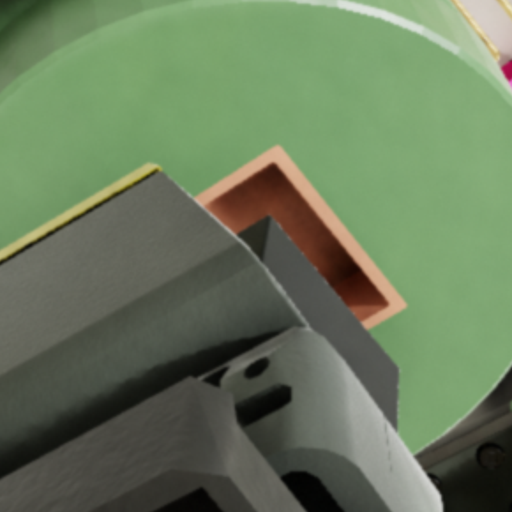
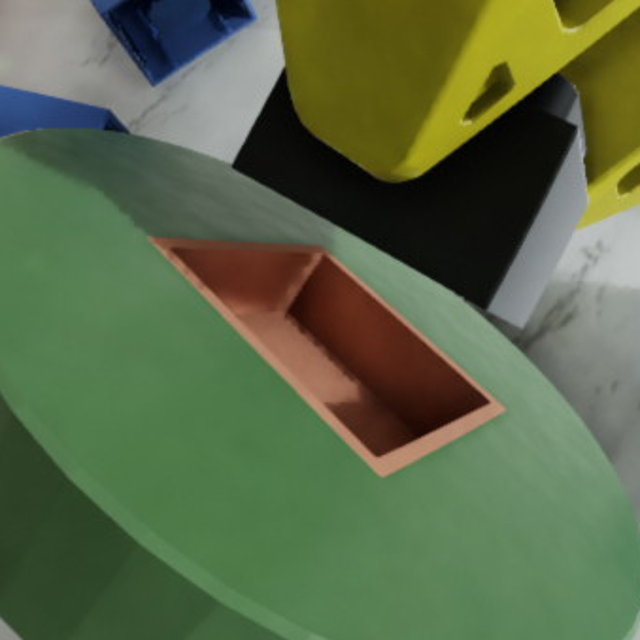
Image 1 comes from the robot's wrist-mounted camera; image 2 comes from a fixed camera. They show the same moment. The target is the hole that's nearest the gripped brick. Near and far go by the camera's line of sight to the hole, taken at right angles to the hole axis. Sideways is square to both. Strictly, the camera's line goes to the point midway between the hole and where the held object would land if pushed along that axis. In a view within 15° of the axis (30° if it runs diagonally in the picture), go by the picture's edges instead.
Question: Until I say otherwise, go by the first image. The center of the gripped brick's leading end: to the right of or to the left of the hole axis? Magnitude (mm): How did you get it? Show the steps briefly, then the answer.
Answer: Leading end at [248, 342], hole at [240, 293]
Gap along the axis ≈ 11.2 mm
Pushed straight in, it lands at [238, 294]
Its miss has a component of 2.8 px to the left
Scale that way ≈ 6.61 px/mm
Offset = 2.8 / 6.61 = 0.4 mm
Answer: 0.4 mm left
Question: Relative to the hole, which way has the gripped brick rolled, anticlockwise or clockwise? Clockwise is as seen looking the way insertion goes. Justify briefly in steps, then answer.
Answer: Across its leading end, its midline runs from [180, 266] to [312, 414]
Matched to the hole, that would run from [187, 263] to [306, 417]
So it's rolled about 4° anticlockwise
Answer: Anticlockwise
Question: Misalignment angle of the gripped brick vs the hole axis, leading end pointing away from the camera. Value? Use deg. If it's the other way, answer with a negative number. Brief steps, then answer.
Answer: Leading end at [248, 342]
10 mm back along its center line: [240, 385]
If it were straight, that would be at [258, 389]
The difference has a component of 6.0 px nearer to the camera
At about 5.25 px/mm, that's 6.0 / 5.25 = 1.1 mm
Its rear end leans asin(1.1 / 10) = 6° that way, so its leading end points further from the camera
Answer: 6
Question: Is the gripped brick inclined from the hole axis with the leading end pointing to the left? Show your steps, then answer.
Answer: Leading end at [248, 342]
10 mm back along its center line: [240, 385]
If it were straight, that would be at [258, 389]
The difference has a component of 16.5 px to the left
At about 7.18 px/mm, that's 16.5 / 7.18 = 2.3 mm
Its rear end leans asin(2.3 / 10) = 13° that way, so its leading end points to the right
Answer: No
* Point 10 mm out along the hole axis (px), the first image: [250, 336]
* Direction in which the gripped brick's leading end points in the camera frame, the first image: [0.14, -0.56, 0.82]
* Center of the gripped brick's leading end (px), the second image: [392, 256]
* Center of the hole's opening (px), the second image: [344, 332]
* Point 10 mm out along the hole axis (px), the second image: [389, 266]
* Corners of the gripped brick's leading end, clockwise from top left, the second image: [228, 166], [333, 222], [522, 330], [485, 310]
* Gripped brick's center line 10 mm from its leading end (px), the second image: [432, 181]
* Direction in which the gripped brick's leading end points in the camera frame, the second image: [-0.47, 0.88, 0.12]
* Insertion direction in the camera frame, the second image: [-0.44, 0.82, 0.37]
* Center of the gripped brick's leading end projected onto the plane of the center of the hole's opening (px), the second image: [342, 330]
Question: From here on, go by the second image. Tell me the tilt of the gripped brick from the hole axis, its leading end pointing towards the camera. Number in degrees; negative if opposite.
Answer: 14
